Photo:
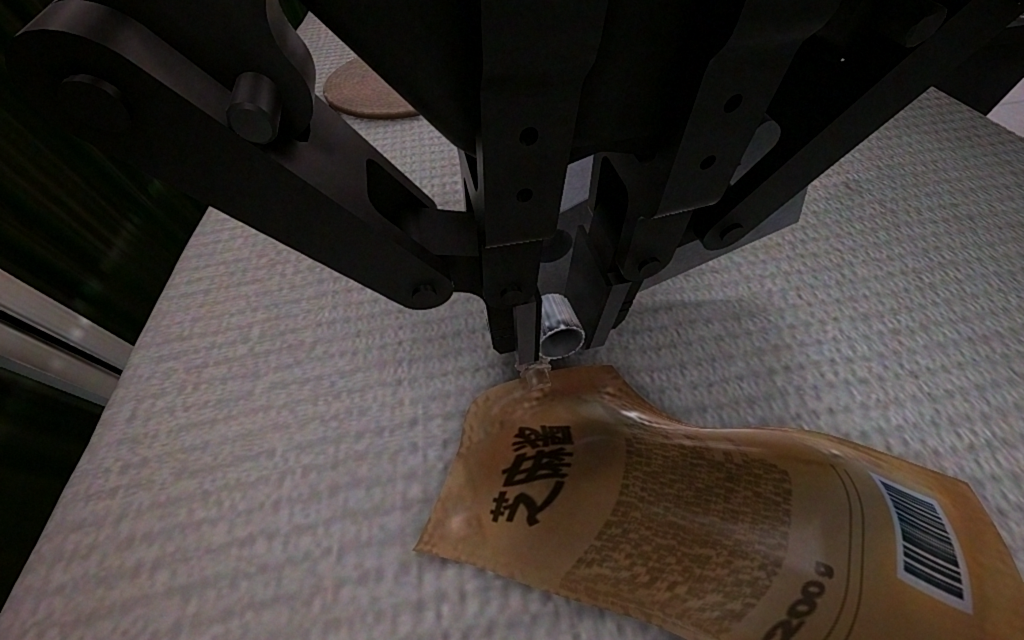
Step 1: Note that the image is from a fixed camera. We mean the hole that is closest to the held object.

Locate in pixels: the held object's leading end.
x=546, y=308
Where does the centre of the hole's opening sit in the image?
x=551, y=246
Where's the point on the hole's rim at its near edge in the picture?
x=546, y=231
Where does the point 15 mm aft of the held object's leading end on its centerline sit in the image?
x=560, y=341
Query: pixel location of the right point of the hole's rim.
x=572, y=238
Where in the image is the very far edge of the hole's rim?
x=555, y=260
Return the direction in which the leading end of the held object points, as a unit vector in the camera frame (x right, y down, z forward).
[-0.23, -0.72, 0.66]
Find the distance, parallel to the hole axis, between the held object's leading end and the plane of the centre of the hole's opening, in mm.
26.9 mm
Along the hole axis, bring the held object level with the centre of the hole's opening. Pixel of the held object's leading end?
x=528, y=254
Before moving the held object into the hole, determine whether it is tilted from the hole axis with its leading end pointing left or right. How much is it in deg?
Left, 3 degrees
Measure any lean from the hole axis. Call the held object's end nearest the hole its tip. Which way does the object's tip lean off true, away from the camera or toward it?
Away
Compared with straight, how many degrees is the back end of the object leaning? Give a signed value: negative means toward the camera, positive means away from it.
-6°
